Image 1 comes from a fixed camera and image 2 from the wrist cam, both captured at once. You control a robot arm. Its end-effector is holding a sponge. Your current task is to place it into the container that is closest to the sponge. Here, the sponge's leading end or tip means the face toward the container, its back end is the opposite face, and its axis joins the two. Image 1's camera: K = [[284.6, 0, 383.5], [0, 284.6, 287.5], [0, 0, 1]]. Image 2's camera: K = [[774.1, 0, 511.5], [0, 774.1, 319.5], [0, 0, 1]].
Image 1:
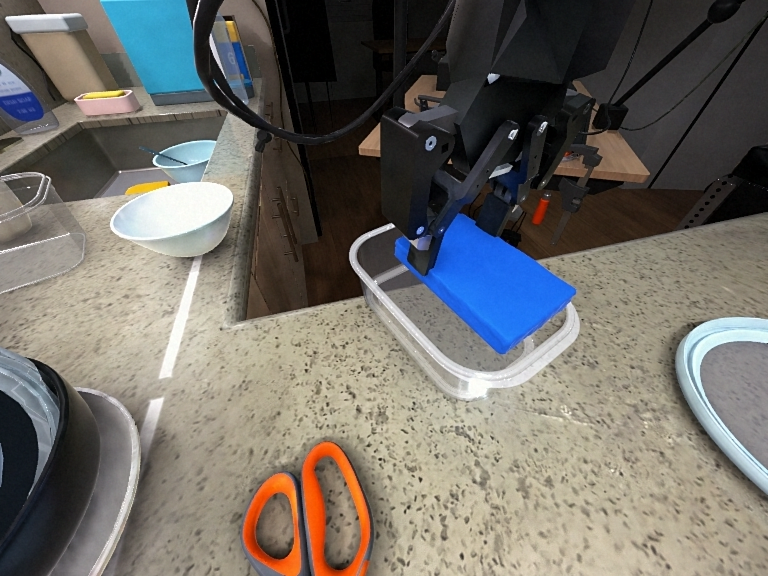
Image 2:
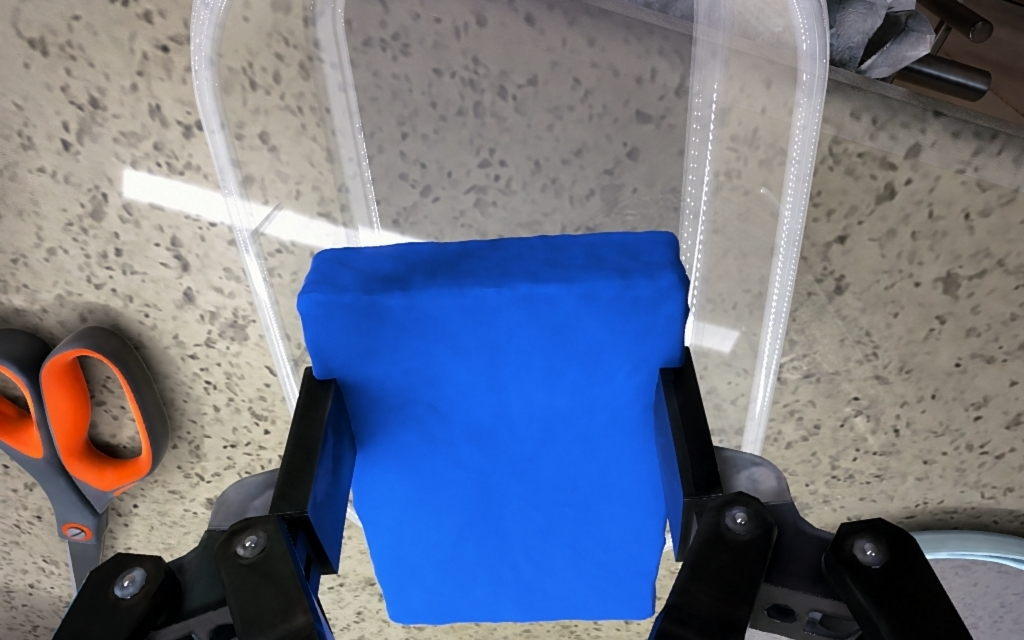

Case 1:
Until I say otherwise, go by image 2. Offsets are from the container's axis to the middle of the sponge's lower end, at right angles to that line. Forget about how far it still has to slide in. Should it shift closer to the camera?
Yes

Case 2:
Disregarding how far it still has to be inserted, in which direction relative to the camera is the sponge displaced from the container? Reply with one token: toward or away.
away

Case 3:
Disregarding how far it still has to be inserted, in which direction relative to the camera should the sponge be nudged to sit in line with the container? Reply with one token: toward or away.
toward

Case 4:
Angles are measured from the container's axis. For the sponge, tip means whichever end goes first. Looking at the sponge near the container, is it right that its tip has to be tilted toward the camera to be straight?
No

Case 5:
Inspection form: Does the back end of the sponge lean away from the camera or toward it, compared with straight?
The back end leans 1.8° away from the camera.

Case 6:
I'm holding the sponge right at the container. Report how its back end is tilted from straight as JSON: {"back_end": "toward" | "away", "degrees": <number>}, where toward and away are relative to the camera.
{"back_end": "away", "degrees": 1.8}

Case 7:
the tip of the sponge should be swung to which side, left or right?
right

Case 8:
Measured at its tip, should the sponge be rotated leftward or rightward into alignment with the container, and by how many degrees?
Rightward, 1.5°

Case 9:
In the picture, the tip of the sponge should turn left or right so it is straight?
right
